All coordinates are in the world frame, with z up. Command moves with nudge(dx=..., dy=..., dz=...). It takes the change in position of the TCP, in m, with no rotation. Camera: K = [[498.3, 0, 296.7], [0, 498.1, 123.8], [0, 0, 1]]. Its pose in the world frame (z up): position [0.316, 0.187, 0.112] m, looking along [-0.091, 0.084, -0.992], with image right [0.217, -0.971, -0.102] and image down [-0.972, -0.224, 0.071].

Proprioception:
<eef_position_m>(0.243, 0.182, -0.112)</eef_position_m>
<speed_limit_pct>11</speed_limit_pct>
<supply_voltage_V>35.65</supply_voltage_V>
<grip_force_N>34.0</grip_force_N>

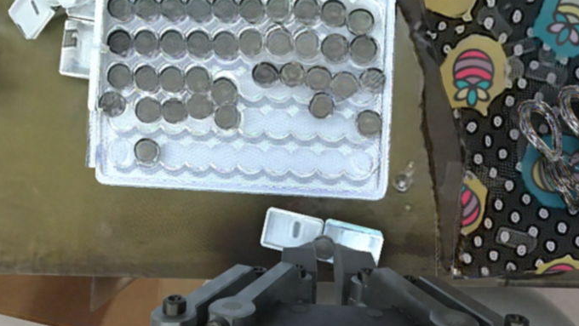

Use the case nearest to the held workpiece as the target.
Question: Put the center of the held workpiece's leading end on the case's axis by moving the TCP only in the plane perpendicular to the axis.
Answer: nudge(dx=0.001, dy=-0.012, dz=0.000)
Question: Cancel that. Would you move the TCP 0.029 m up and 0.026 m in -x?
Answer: nudge(dx=-0.026, dy=0.000, dz=0.029)
